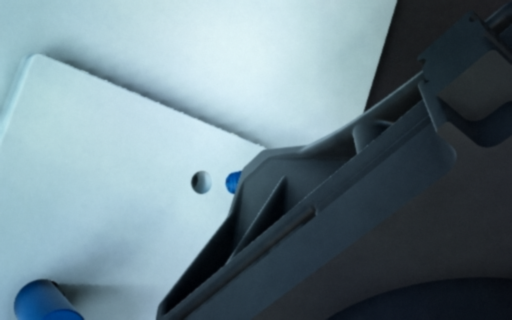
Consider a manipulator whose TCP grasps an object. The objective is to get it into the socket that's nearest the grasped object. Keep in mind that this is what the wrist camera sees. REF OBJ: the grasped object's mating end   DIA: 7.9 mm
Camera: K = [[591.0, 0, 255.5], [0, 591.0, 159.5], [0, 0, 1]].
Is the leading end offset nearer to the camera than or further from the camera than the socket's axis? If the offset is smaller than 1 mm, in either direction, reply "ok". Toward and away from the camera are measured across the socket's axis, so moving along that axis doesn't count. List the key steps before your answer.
Leading end at (234, 183), socket at (202, 182)
Gap along the axis ≈ 20.3 mm
Pushed straight in, it lands at (210, 179)
Its miss has a component of 7.3 px further from the camera
Scale that way ≈ 2.28 px/mm
Offset = 7.3 / 2.28 = 3.2 mm
=> Further
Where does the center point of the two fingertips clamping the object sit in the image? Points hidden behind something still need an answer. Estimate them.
(270, 169)
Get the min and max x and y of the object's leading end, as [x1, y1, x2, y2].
[224, 172, 242, 194]
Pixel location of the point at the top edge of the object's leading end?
(234, 172)
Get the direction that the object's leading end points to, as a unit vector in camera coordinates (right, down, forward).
[-0.58, 0.14, 0.80]
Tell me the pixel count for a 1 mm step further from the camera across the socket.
2.3
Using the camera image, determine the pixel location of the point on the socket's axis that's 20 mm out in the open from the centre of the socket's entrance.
(225, 186)
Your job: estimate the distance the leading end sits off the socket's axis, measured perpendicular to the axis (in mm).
3.6 mm
